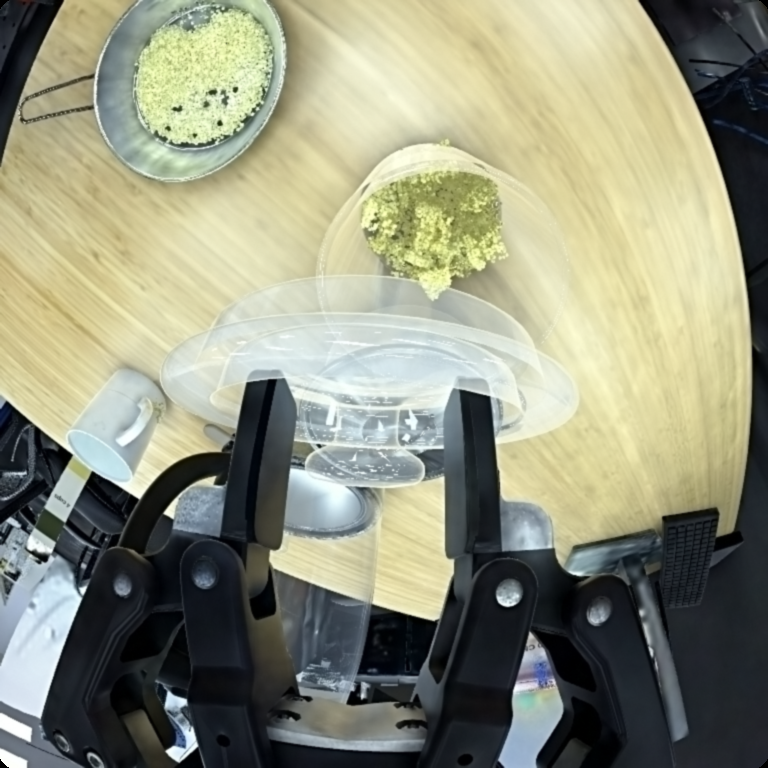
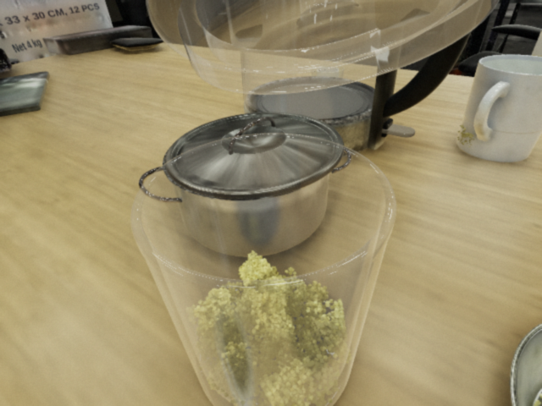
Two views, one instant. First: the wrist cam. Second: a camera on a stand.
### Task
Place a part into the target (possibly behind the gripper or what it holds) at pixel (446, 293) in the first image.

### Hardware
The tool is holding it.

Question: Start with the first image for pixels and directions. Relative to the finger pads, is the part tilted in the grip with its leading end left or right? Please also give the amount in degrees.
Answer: 0.2° right
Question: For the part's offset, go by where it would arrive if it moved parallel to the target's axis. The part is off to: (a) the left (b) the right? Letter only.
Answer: a
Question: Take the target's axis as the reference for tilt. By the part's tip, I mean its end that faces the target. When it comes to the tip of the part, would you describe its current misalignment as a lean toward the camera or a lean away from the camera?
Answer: Toward
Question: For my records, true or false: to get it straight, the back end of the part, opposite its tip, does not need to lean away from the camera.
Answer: True
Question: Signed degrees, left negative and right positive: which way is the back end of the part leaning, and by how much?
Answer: -1.8°
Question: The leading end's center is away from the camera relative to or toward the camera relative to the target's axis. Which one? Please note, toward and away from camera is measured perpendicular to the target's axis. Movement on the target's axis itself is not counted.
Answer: toward
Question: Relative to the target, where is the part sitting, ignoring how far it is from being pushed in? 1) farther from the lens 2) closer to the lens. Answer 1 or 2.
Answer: 2
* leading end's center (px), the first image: x=371, y=359
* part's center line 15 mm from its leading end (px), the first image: x=367, y=421
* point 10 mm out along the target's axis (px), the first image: x=449, y=308
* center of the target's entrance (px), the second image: x=262, y=185
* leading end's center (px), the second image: x=332, y=57
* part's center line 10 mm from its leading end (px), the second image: x=328, y=18
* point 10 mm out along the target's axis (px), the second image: x=261, y=159
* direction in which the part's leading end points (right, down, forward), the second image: [0.15, 0.98, 0.10]
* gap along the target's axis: 39.2 mm
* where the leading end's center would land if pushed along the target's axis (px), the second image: x=324, y=179
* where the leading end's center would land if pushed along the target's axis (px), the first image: x=381, y=285
